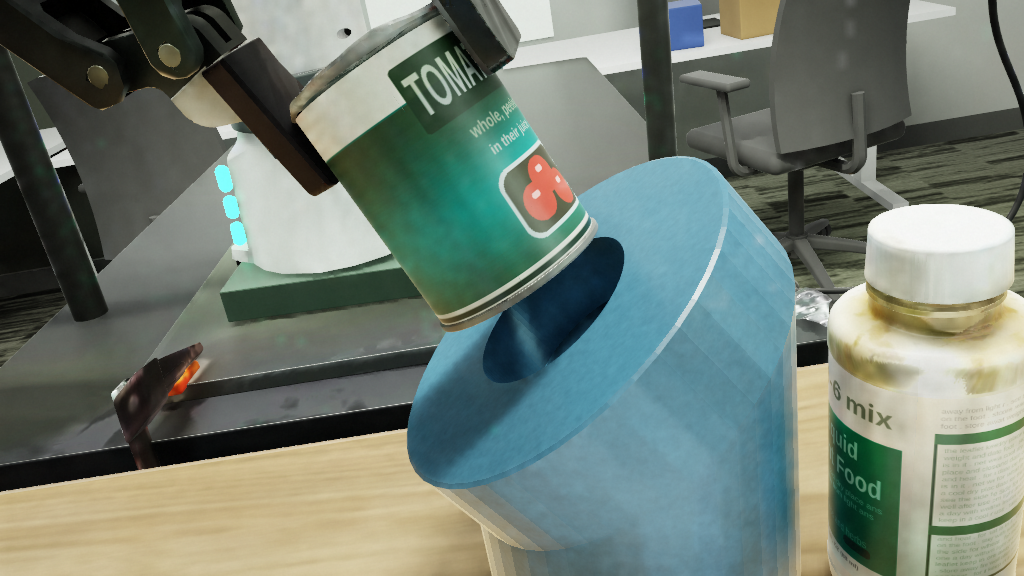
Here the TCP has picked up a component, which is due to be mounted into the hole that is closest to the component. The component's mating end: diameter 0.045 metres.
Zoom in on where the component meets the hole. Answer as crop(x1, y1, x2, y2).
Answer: crop(180, 0, 710, 530)
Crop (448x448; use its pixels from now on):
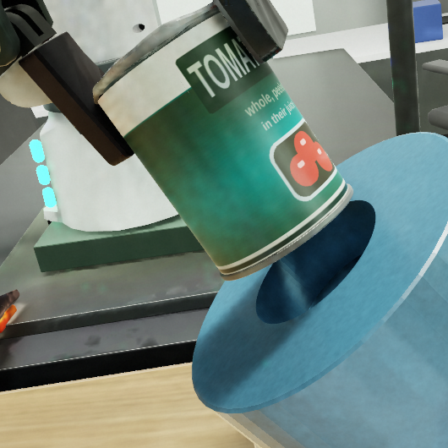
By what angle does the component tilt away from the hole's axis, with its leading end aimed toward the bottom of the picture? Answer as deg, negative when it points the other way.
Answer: 12
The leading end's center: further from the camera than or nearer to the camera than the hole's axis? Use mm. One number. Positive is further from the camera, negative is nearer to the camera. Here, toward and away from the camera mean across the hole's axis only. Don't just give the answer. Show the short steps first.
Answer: Leading end at [287, 233], hole at [313, 259]
Gap along the axis ≈ 11.2 mm
Pushed straight in, it lands at [313, 258]
Its miss has a component of 1.0 px further from the camera
Scale that way ≈ 1.38 px/mm
Offset = 1.0 / 1.38 = 0.7 mm
Answer: 0.7
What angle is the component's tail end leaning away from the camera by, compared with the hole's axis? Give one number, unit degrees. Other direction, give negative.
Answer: 9
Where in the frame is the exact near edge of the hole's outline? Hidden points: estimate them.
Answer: [339, 284]
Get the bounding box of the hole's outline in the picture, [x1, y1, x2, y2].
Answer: [255, 200, 375, 323]
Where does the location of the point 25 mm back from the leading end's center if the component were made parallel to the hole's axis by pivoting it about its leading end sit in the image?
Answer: [225, 174]
